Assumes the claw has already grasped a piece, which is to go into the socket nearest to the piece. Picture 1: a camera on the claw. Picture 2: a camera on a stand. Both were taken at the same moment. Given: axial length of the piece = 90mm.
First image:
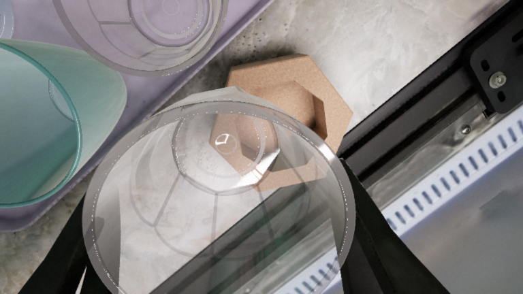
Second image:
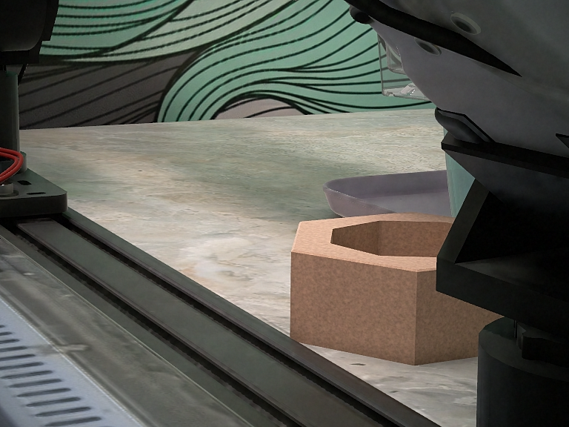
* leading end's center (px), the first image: (226, 141)
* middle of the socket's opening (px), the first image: (282, 128)
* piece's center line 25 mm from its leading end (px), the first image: (226, 157)
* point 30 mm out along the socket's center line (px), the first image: (289, 140)
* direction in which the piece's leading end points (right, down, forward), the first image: [-0.11, -0.33, 0.94]
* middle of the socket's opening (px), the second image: (414, 238)
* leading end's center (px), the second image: (453, 93)
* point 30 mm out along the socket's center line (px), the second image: (416, 166)
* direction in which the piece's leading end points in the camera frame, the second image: [0.00, 0.98, 0.20]
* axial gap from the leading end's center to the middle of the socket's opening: 55.5 mm
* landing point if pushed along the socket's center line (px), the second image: (449, 219)
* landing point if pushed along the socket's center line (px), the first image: (226, 119)
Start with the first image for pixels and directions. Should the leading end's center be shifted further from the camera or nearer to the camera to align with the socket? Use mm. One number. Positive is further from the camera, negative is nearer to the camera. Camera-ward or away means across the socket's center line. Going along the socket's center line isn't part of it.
20.6
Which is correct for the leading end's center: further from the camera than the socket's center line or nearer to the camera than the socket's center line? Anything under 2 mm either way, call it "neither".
nearer
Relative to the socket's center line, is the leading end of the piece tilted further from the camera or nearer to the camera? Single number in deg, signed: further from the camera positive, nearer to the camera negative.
-1
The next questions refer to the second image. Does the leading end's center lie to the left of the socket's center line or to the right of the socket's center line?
right
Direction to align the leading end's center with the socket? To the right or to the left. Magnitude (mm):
14.5 mm left
